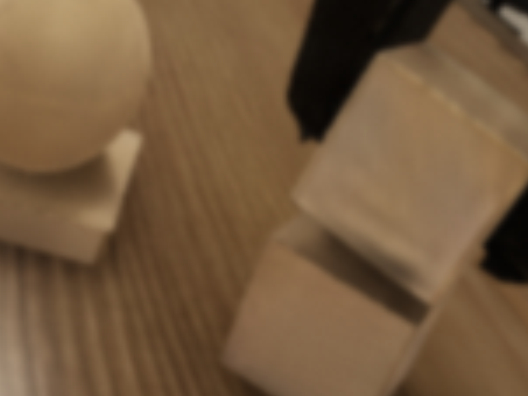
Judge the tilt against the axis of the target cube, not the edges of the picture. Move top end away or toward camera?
toward

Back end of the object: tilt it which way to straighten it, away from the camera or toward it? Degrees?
Toward the camera, 3°

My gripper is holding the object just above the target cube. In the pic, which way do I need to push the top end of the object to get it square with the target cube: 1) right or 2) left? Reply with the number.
2

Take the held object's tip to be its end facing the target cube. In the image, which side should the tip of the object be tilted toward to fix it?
Right
